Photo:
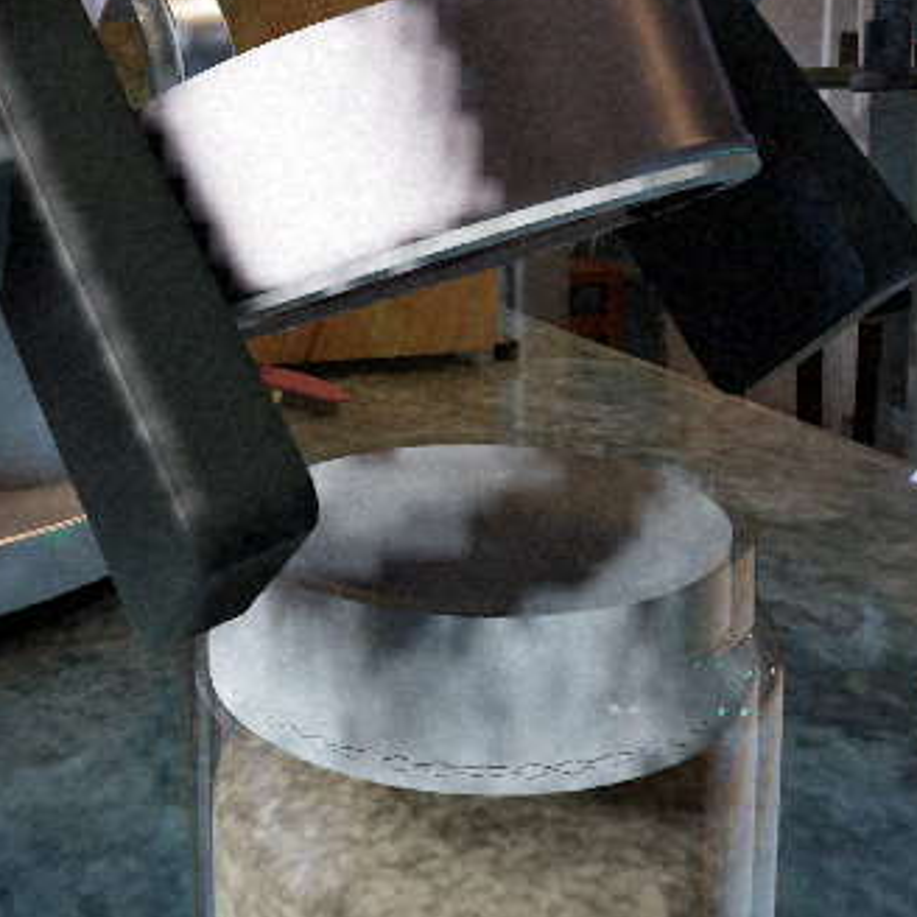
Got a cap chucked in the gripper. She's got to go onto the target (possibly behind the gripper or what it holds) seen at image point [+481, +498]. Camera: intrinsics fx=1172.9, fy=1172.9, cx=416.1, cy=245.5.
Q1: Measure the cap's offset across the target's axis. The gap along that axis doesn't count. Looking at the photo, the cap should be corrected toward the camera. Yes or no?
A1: No
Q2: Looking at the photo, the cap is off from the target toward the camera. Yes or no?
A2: Yes
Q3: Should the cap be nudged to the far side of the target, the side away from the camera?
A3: Yes
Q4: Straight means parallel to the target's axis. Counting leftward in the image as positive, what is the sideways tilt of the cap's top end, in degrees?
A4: 17°
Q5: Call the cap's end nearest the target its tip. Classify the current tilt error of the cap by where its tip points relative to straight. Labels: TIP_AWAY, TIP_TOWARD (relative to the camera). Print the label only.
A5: TIP_TOWARD
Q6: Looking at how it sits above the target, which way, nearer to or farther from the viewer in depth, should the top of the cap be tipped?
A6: Toward the viewer
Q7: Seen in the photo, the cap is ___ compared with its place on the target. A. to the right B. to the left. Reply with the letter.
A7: B
